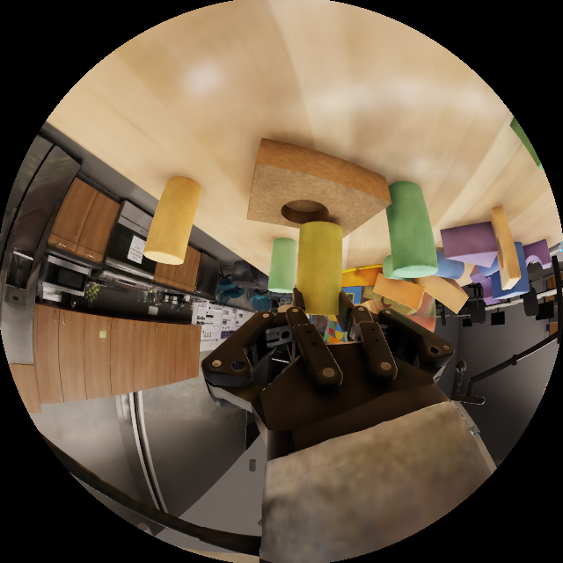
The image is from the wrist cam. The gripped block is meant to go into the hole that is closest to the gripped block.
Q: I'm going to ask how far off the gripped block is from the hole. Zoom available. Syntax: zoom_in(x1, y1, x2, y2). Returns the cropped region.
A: zoom_in(240, 170, 400, 330)
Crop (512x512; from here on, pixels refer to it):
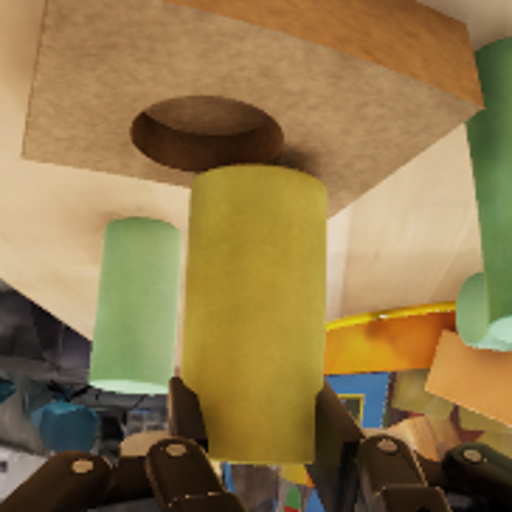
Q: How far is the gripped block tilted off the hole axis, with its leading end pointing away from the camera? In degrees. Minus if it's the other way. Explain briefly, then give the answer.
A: If it were straight, the gripped block would be seen about 63° from end-on
It's seen about 71° from end-on
Its back end leans 71 - 63 = 8° away from the camera, so its leading end points toward the camera
Answer: -8
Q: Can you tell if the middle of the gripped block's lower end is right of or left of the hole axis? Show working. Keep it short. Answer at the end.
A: Leading end at (259, 187), hole at (207, 138)
Gap along the axis ≈ 4.9 mm
Pushed straight in, it lands at (259, 172)
Its miss has a component of 53.0 px right
Scale that way ≈ 3.72 px/mm
Offset = 53.0 / 3.72 = 14.2 mm
Answer: Right
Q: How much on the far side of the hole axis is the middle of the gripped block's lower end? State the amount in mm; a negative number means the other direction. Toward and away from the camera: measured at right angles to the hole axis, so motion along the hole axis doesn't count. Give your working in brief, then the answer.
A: Leading end at (259, 187), hole at (207, 138)
Gap along the axis ≈ 4.9 mm
Pushed straight in, it lands at (259, 172)
Its miss has a component of 31.2 px away from the camera
Scale that way ≈ 1.82 px/mm
Offset = 31.2 / 1.82 = 17.1 mm
Answer: +17.1
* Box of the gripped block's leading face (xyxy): [190, 162, 327, 208]
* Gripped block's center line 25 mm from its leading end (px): (256, 275)
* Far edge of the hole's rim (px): (208, 174)
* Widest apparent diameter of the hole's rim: 154 px
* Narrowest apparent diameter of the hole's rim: 79 px
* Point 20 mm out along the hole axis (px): (203, 208)
